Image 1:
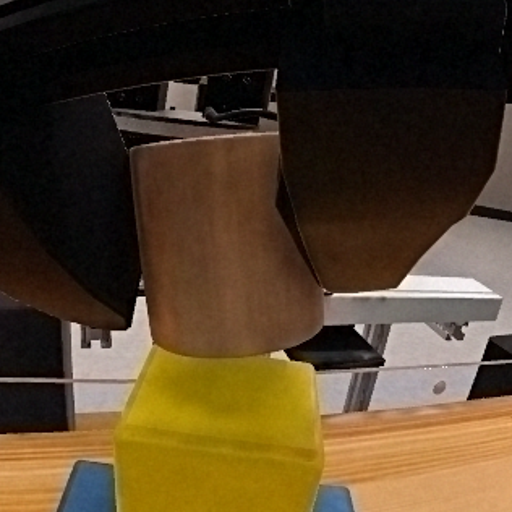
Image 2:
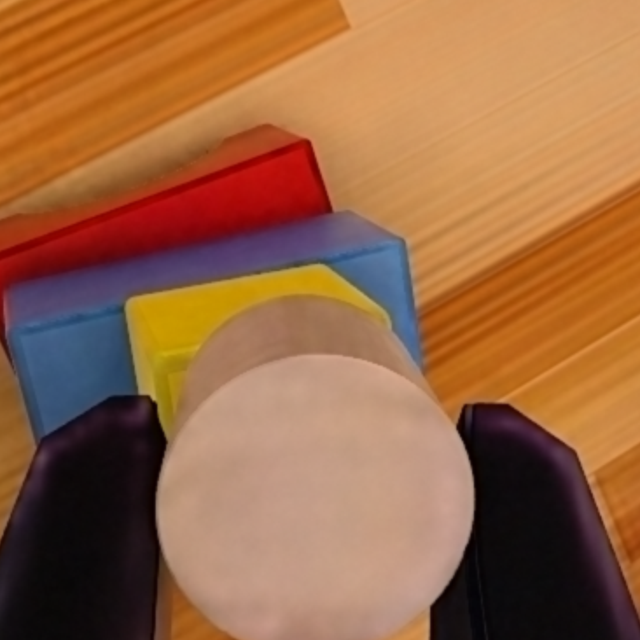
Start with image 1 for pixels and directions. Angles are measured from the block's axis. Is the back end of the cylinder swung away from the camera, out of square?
Yes

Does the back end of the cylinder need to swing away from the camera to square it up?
No

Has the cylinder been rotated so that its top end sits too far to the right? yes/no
no

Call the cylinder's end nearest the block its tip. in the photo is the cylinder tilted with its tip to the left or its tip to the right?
right

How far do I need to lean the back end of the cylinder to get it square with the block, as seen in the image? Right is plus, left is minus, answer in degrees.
12°

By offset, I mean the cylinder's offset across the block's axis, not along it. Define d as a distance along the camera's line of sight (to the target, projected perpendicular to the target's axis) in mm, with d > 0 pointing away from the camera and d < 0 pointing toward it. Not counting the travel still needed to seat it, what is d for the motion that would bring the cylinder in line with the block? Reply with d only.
-7.0

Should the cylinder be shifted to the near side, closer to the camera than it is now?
Yes
